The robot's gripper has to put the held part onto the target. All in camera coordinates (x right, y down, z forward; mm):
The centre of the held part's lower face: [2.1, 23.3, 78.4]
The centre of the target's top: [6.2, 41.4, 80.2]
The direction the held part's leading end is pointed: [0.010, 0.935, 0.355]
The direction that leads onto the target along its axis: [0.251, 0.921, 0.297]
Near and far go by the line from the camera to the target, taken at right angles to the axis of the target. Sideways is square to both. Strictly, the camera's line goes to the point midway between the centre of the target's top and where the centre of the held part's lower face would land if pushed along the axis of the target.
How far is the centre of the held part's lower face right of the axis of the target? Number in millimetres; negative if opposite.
1

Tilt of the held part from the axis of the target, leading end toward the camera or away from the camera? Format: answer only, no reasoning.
away

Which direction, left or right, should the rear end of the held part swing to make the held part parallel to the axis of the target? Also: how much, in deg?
13° left

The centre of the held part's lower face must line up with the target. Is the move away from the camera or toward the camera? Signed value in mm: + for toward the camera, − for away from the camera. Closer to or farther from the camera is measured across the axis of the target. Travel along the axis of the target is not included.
4
